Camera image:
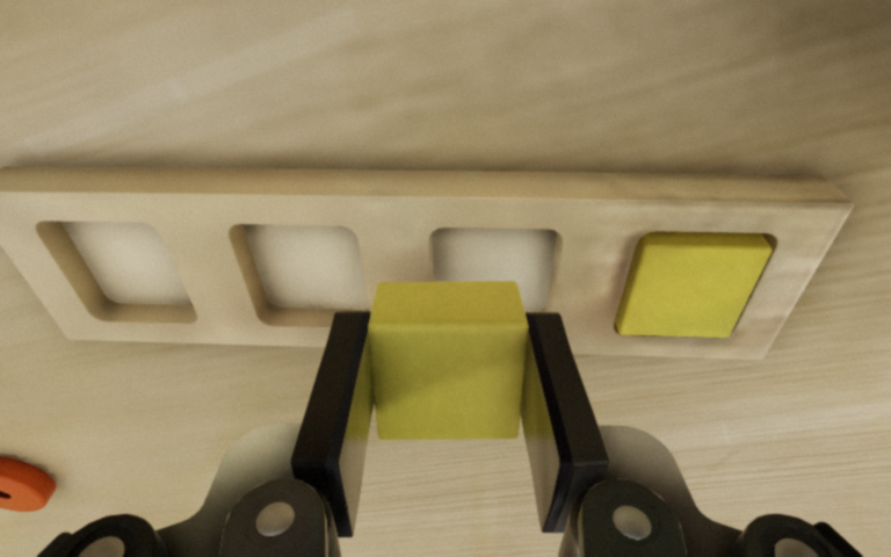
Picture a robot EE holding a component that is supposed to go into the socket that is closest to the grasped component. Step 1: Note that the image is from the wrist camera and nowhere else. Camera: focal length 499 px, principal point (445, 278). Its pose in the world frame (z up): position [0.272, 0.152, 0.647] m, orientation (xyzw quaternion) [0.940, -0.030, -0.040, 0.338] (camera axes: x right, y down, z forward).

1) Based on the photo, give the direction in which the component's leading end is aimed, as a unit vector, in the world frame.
[-0.07, -0.17, -0.98]

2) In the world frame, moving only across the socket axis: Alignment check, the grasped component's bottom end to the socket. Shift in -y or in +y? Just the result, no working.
-y

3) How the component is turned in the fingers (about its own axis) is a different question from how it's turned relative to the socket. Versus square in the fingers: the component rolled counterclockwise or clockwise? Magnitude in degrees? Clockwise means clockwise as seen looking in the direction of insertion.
Counterclockwise, 1°

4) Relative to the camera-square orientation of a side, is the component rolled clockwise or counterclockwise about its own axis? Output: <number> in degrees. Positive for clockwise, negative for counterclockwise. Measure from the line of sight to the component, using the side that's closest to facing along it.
+1

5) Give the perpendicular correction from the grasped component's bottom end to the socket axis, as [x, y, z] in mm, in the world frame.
[10.8, -3.5, 0.0]

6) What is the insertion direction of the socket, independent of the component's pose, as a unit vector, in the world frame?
[0.00, 0.00, -1.00]

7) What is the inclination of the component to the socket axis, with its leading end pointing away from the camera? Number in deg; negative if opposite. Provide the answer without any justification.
+10

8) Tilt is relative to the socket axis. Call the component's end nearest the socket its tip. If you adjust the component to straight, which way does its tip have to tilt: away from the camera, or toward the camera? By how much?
Toward the camera, 10 degrees

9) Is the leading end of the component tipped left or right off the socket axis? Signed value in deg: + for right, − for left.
-4

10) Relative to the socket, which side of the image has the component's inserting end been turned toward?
Left

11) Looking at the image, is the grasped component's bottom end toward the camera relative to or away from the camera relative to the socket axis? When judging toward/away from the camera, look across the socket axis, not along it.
Toward
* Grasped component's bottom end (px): (447, 336)
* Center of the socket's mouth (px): (492, 285)
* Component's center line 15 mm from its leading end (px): (447, 379)
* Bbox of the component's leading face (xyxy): [376, 278, 517, 387]
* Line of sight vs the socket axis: 40°
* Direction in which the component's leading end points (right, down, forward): [-0.01, -0.49, 0.87]
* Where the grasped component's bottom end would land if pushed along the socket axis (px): (451, 276)
